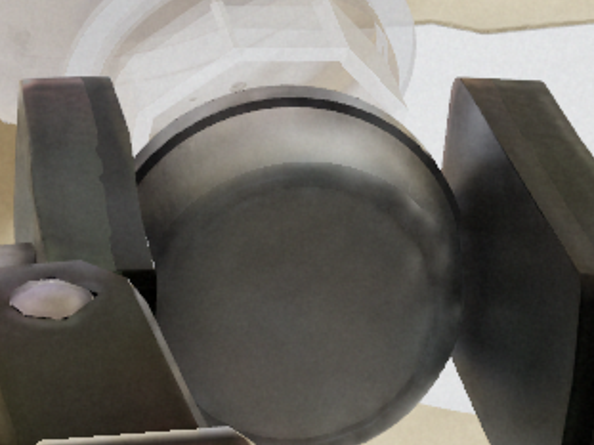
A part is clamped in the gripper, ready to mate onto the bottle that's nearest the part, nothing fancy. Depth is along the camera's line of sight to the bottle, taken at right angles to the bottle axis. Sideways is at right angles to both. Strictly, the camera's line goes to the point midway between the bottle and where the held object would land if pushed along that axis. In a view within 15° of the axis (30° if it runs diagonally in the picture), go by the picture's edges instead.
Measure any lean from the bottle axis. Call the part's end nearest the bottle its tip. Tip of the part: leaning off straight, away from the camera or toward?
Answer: Away
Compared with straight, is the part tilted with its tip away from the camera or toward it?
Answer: It's tilted with its tip away from the camera.
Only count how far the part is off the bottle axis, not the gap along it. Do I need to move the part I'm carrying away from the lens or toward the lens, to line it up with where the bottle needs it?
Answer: I need to move it toward the lens.
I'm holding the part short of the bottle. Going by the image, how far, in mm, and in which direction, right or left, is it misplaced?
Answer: 2 mm, left
